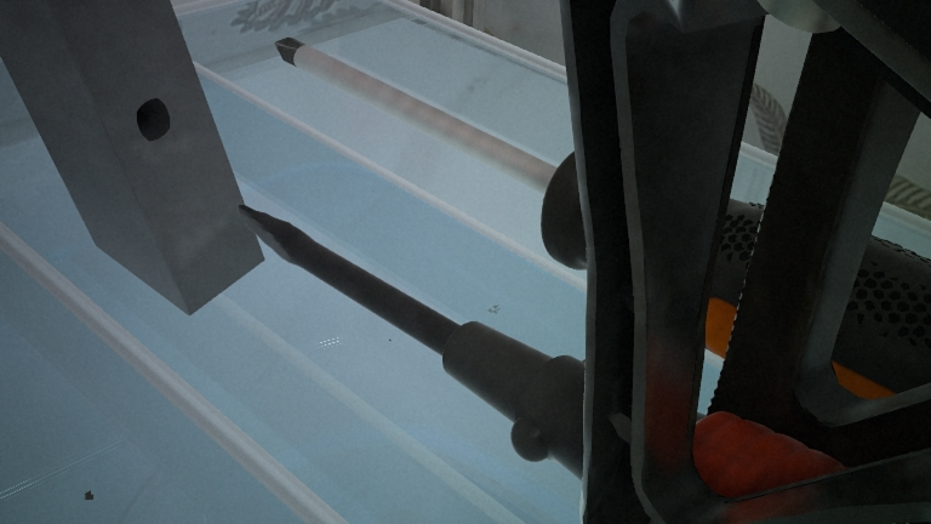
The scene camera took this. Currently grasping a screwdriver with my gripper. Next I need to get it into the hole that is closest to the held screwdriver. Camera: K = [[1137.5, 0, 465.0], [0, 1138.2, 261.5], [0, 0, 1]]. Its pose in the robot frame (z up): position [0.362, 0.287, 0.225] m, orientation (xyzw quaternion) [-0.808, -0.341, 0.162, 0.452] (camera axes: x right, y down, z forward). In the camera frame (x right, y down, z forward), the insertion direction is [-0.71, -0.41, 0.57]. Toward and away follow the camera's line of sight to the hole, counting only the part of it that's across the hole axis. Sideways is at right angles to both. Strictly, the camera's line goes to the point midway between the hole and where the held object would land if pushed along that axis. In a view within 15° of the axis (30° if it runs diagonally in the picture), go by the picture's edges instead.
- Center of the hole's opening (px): (153, 119)
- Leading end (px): (243, 215)
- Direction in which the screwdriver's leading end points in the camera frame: [-0.68, -0.36, 0.64]
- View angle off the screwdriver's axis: 40°
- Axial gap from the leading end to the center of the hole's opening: 19.7 mm
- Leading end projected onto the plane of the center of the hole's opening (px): (169, 168)
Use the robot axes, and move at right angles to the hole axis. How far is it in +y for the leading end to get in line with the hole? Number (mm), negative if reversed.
-1.8
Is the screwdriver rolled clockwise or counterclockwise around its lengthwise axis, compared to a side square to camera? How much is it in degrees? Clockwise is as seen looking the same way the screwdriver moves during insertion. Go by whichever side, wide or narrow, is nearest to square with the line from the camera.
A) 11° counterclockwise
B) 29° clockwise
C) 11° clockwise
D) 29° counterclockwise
B
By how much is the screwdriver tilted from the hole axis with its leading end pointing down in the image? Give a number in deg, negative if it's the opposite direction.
1
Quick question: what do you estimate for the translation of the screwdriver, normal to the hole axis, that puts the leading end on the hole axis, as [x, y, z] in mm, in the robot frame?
[0.0, -1.8, 9.1]
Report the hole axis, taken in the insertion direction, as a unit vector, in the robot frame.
[-1.00, 0.00, 0.00]
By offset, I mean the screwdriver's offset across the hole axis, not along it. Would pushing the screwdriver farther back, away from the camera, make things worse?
Yes
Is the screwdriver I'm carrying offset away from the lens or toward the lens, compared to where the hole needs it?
It's offset away from the lens.
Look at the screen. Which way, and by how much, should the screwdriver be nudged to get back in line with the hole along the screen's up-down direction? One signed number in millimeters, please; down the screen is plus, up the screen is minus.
-5.2 mm
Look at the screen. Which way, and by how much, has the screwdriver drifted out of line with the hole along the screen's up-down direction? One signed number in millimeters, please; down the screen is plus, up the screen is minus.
+5.2 mm
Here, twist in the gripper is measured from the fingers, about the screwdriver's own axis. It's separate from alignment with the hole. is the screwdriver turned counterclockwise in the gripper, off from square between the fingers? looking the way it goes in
yes
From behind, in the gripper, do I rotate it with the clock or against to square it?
with
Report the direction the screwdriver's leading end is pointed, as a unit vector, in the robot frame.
[-1.00, 0.05, -0.07]
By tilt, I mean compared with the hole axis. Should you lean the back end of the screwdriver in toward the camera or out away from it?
away
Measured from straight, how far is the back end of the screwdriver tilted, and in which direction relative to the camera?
5°, toward the camera
